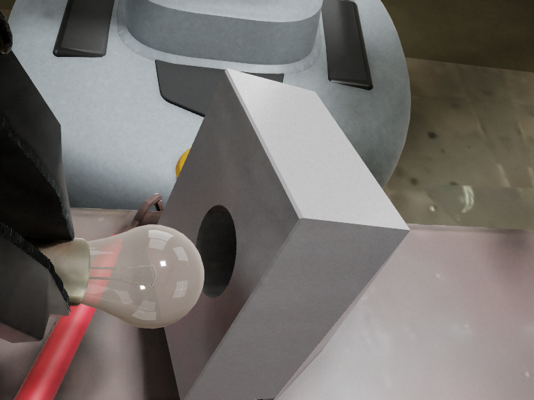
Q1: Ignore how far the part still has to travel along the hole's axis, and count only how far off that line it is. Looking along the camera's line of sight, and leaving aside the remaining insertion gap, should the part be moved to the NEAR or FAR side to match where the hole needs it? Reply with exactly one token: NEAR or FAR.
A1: FAR
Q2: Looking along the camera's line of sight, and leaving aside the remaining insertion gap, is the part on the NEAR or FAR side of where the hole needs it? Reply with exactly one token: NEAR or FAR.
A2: NEAR
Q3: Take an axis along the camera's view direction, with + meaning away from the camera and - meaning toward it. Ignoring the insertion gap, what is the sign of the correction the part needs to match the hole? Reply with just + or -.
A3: +
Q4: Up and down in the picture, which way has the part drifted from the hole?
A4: Down
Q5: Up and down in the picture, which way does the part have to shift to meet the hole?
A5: Up
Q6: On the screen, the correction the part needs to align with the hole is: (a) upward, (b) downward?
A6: (a) upward
